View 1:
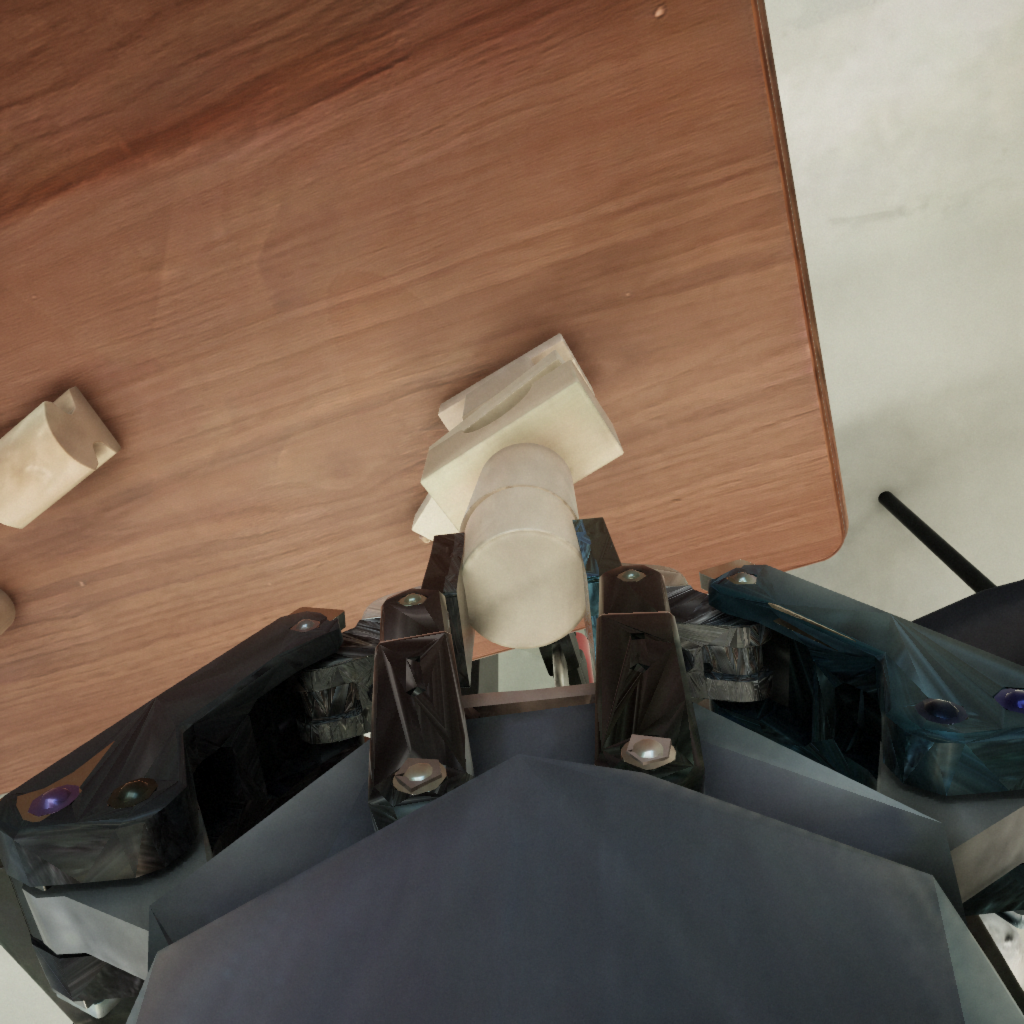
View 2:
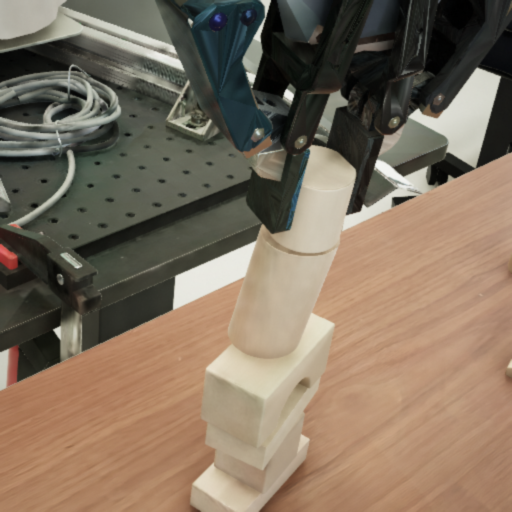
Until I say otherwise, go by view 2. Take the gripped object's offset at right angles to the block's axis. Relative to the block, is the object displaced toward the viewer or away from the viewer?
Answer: Toward the viewer

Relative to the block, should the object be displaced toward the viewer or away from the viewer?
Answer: Away from the viewer

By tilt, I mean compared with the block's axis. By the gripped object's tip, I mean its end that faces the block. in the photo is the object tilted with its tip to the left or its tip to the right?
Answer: left

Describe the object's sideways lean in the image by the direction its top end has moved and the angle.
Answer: Right, 3°

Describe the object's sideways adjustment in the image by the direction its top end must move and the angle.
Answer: Left, 3°

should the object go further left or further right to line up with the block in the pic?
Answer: further left

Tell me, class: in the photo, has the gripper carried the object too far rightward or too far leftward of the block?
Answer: It has carried it too far rightward.

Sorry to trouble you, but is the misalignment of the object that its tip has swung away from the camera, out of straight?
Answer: Yes

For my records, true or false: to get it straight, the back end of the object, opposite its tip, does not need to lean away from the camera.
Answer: False
